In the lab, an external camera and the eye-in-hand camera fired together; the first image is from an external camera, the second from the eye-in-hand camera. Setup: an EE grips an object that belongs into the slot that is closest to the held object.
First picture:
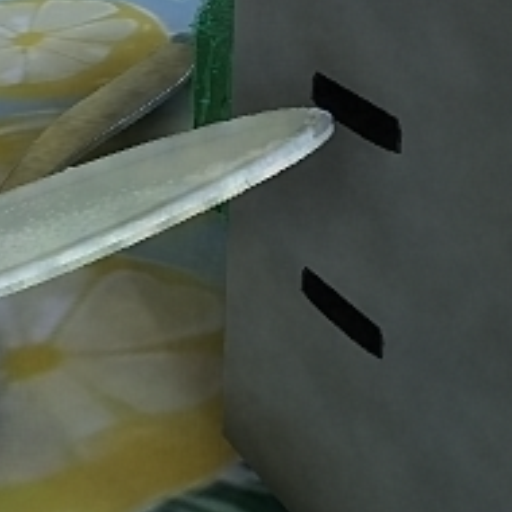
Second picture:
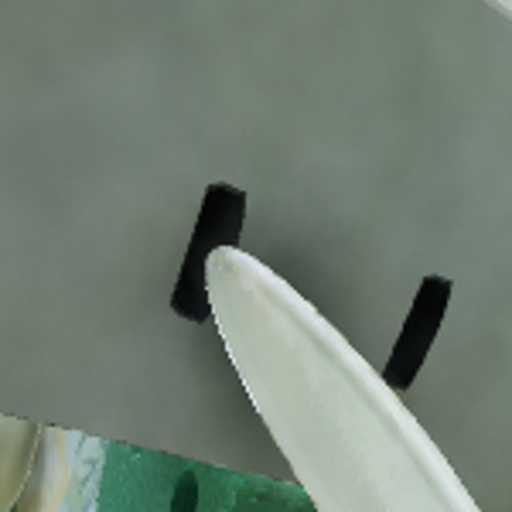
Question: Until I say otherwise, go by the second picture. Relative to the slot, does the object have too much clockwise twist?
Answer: Yes.
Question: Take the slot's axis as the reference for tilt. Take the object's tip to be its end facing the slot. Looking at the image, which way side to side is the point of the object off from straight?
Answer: Left
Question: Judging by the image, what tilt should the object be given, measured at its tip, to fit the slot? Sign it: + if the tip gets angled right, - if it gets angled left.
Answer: 7°
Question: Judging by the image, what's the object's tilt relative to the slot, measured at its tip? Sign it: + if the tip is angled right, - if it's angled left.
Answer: -7°
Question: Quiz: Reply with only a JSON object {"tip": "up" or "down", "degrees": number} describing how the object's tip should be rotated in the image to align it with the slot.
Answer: {"tip": "down", "degrees": 17}
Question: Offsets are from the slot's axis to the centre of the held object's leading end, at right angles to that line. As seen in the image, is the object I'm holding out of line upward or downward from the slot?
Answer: upward
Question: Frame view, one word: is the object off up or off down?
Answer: up
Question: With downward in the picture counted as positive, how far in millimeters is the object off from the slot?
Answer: -1.5 mm
